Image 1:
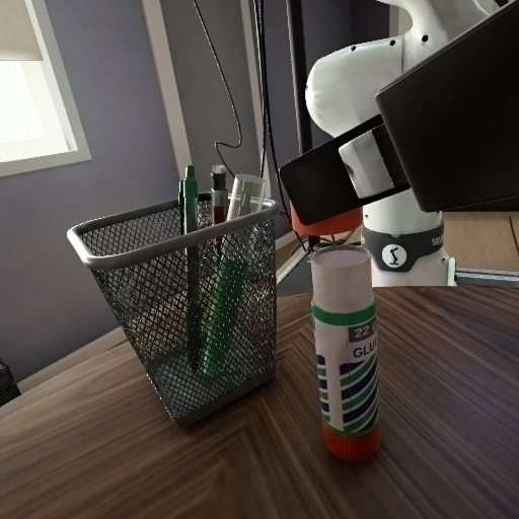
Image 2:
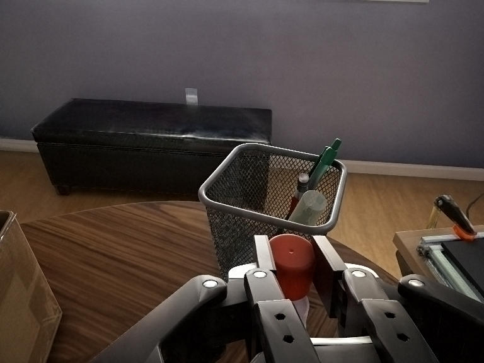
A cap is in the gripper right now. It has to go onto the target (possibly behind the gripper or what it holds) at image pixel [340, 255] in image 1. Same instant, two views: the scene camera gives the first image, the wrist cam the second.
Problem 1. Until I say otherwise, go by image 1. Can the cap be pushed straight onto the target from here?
Not yet. Shift the cap 4.2 mm right. Then push it straight on.
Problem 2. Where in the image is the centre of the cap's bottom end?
(327, 224)
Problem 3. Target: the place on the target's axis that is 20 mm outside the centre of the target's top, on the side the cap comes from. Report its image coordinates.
(337, 205)
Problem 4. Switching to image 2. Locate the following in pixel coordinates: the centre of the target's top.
(287, 301)
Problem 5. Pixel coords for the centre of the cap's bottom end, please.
(286, 280)
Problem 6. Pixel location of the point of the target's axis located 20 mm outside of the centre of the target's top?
(292, 277)
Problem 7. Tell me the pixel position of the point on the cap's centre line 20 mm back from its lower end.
(290, 253)
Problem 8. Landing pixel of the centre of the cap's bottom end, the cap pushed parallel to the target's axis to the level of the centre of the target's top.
(283, 295)
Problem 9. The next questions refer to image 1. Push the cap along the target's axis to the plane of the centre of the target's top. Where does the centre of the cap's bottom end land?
(329, 255)
